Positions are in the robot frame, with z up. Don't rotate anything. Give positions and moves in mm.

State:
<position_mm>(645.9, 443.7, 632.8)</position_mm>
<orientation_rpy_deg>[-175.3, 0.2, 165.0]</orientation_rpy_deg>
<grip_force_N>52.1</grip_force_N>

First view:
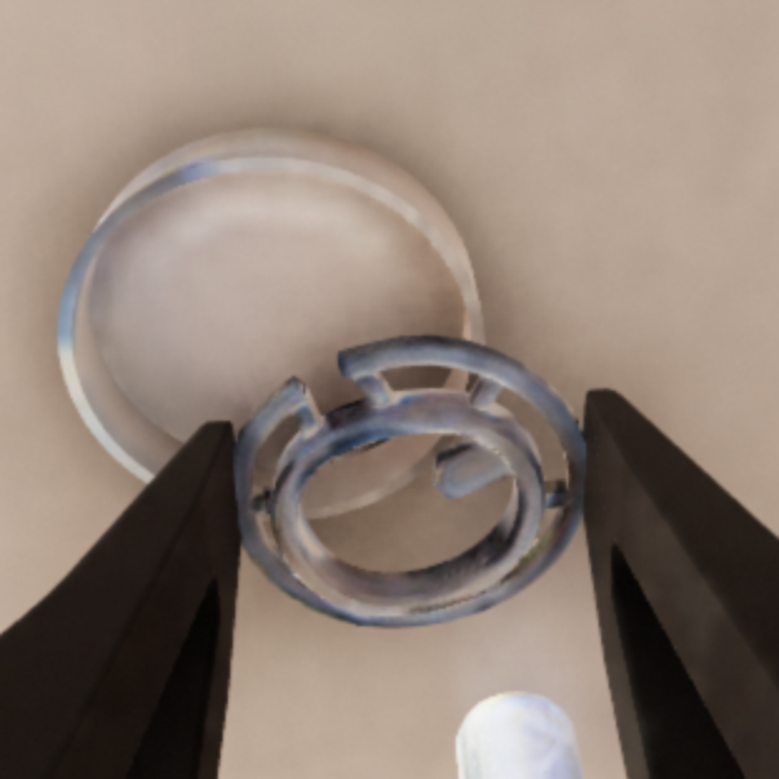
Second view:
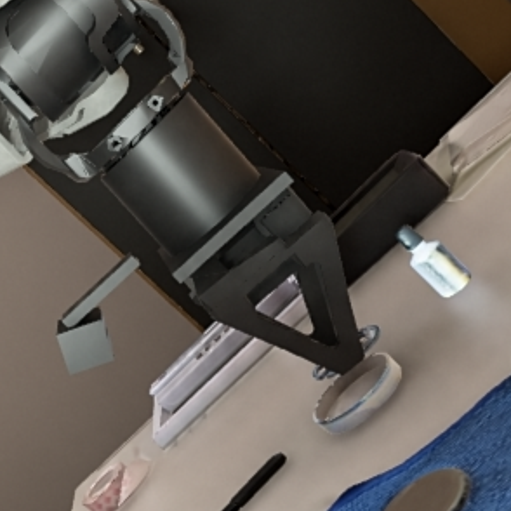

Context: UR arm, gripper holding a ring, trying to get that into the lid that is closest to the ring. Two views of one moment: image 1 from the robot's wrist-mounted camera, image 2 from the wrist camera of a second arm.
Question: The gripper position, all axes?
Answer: (645.9, 443.7, 632.8)
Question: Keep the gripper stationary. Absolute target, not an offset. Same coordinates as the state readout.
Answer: (645.9, 443.7, 632.8)
